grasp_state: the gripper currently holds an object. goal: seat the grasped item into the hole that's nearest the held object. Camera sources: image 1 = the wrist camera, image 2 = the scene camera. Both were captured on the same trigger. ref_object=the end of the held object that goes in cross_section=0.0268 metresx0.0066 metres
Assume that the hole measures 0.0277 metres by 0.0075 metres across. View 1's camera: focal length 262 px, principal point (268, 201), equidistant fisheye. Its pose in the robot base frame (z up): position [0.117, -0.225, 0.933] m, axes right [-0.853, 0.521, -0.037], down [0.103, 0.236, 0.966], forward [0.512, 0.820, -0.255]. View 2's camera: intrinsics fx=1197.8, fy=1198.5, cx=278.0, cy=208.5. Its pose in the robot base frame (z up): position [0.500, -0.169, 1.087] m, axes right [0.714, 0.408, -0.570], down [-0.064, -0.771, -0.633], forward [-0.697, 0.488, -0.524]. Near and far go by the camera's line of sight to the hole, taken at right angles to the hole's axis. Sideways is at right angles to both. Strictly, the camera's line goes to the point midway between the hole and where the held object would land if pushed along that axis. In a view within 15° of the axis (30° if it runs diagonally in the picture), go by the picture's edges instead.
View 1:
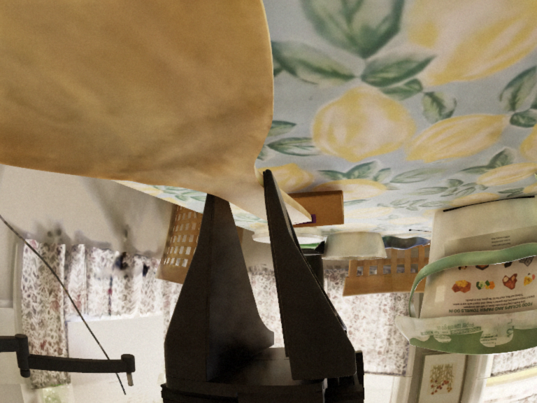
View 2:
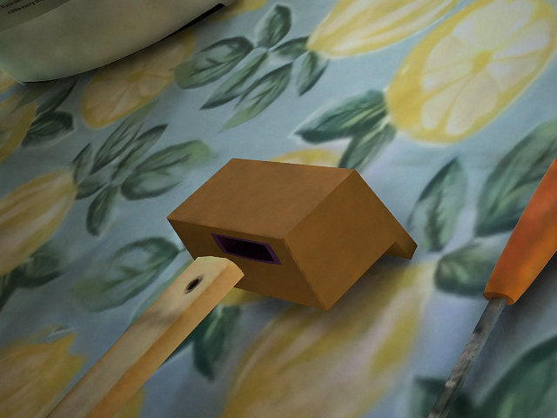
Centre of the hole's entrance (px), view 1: (298, 219)
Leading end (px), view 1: (298, 220)
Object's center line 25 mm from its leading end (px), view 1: (294, 218)
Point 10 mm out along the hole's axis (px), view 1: (296, 219)
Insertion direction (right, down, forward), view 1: [0.31, 0.06, 0.95]
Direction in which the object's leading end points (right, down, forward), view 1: [0.27, 0.15, 0.95]
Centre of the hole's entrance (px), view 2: (245, 249)
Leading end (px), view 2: (224, 262)
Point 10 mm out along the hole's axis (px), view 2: (224, 269)
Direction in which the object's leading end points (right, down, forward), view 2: [0.65, -0.68, 0.34]
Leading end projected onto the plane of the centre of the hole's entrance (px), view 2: (241, 246)
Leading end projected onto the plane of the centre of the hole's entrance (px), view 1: (300, 220)

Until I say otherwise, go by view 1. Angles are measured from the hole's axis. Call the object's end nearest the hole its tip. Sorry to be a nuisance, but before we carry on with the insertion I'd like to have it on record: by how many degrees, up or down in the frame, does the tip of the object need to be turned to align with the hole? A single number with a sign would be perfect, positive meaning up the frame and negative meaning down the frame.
+5°

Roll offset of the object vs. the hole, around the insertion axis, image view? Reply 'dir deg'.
ccw 8

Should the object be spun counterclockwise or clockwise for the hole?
Clockwise

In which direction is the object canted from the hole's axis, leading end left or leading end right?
Left

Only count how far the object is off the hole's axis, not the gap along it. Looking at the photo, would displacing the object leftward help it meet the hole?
Yes

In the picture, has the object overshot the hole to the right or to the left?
It has overshot to the right.

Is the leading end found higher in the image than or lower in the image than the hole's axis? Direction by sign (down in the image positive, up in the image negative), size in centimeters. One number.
0.08

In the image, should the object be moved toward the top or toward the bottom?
Top
